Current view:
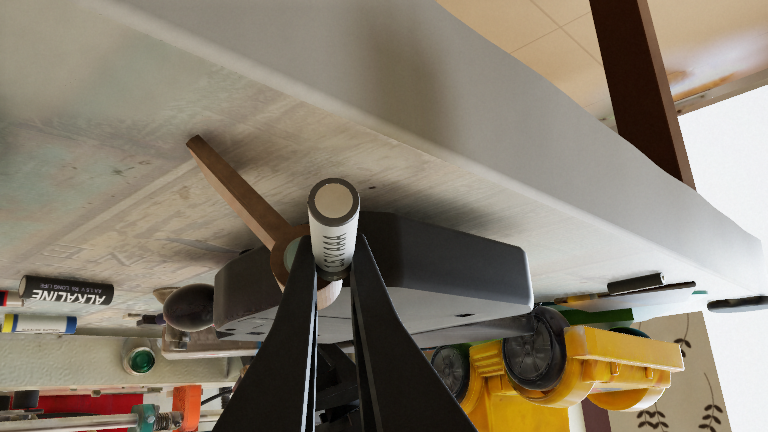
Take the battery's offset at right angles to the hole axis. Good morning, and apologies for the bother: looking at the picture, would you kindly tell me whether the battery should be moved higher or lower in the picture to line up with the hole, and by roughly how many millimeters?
Higher, by 5.5 mm
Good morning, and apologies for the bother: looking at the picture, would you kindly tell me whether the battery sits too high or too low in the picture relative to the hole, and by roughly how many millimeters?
Too low, by 5.5 mm
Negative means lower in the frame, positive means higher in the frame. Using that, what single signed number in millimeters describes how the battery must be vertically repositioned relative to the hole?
+5.5 mm
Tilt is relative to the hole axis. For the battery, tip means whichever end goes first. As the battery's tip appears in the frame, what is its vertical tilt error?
Tip tilted down
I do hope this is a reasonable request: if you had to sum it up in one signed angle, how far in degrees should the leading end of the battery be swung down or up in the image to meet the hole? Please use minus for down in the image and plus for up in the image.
+2.7°
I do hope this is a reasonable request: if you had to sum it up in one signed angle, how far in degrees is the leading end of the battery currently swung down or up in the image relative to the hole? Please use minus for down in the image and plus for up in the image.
-2.7°
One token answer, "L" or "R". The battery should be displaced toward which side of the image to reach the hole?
L
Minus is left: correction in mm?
-8.2 mm
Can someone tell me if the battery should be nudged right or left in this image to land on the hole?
It should be nudged left.
